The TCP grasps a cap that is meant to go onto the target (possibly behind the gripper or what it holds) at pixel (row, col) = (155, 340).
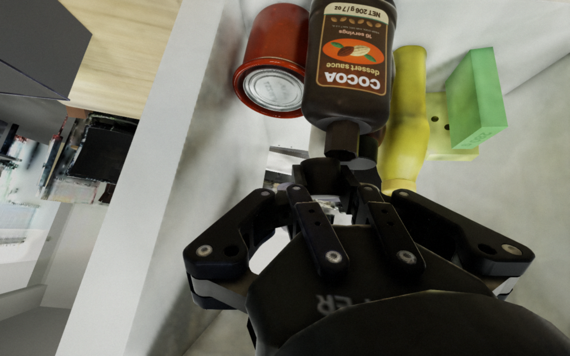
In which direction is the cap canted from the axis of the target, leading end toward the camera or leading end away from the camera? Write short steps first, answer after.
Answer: If it were straight, the cap would be seen about 70° from end-on
It's seen about 75° from end-on
Its rear end leans 75 - 70 = 5° away from the camera, so its leading end points toward the camera
Answer: Toward
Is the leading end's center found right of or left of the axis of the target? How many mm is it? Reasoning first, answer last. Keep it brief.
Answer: Leading end at (319, 162), target at (340, 155)
Gap along the axis ≈ 5.8 mm
Pushed straight on, it lands at (320, 155)
Its miss has a component of 20.0 px left
Scale that way ≈ 1.34 px/mm
Offset = 20.0 / 1.34 = 14.9 mm
Answer: Left, 14.9 mm
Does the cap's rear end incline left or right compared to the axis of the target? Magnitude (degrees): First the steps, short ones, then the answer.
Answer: Leading end at (319, 162)
20 mm back along its center line: (320, 188)
If it were straight, that would be at (317, 188)
The difference has a component of 3.5 px right
At about 1.36 px/mm, that's 3.5 / 1.36 = 2.6 mm
Its rear end leans asin(2.6 / 20) = 7° that way, so its leading end points left
Answer: Right, 7°
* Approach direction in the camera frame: [0.15, -0.96, 0.25]
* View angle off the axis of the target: 68°
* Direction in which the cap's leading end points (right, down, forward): [0.01, -0.98, 0.20]
